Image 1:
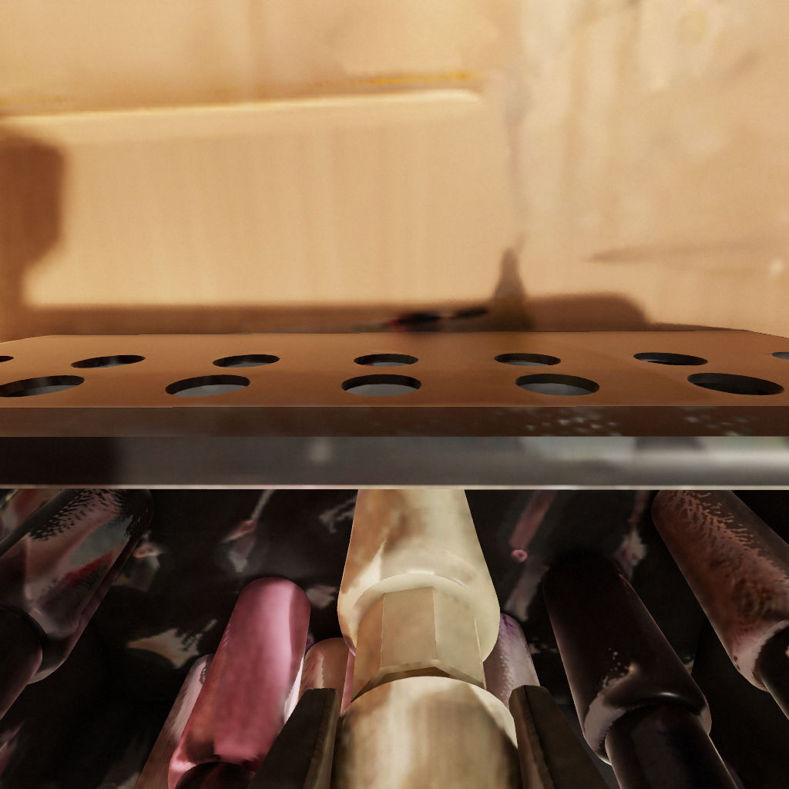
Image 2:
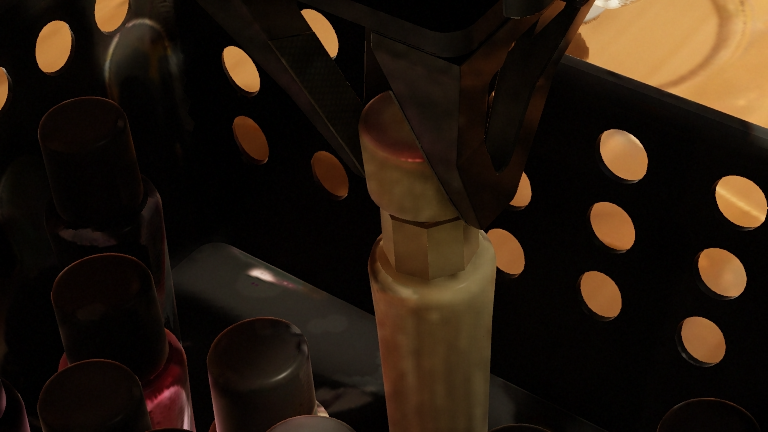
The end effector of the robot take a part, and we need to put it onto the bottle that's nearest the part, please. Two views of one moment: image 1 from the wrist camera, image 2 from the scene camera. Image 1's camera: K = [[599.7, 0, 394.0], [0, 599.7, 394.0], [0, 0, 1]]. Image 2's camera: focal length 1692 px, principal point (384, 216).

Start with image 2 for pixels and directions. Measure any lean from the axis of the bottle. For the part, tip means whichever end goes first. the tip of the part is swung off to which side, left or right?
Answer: right
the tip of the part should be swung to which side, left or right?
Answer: left
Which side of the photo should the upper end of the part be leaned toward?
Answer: The right.
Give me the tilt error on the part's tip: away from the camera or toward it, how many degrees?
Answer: Away from the camera, 2°
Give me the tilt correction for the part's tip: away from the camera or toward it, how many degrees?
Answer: Toward the camera, 2°
